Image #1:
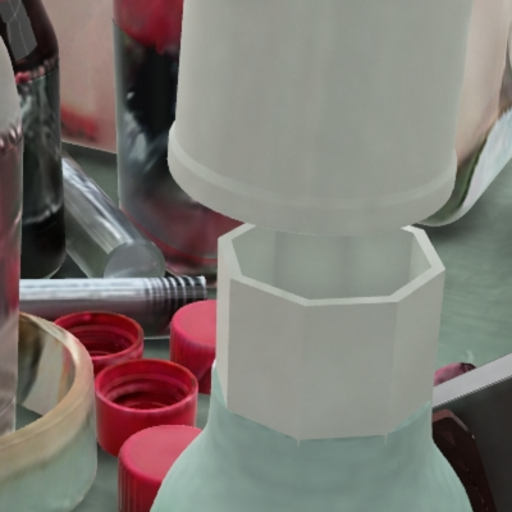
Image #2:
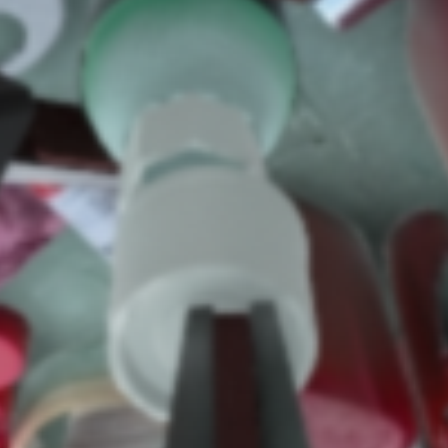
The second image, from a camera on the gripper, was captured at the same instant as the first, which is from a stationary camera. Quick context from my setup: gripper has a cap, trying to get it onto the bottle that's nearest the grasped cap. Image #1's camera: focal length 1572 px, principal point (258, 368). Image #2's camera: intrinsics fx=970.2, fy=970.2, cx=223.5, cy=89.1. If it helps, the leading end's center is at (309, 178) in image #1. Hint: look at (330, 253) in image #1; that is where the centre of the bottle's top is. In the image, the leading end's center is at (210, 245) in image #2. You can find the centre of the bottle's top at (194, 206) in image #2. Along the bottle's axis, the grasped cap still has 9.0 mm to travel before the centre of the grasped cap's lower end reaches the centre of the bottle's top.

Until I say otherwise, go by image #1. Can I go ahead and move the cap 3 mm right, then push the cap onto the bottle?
Not yet. Swing the cap's back end 3 degrees left, pivoting on its leading end. Then make that move, and push it straight on.
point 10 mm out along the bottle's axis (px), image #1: (335, 170)
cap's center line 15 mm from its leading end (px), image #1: (323, 47)
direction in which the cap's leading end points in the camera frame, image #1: [-0.08, 0.85, 0.53]
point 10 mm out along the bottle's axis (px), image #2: (195, 241)
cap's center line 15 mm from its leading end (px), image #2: (211, 303)
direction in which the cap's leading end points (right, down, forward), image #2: [-0.03, -0.43, 0.90]
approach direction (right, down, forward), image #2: [-0.05, -0.47, 0.88]
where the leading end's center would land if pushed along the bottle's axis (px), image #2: (208, 213)
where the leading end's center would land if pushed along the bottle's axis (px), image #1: (305, 252)

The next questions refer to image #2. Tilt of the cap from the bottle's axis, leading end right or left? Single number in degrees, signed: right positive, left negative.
1

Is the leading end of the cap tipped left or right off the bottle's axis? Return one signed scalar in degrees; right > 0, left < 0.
1

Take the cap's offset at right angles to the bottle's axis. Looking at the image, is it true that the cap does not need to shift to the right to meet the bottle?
Yes

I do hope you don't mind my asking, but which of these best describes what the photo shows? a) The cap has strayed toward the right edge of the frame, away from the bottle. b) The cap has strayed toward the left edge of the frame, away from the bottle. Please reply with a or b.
a
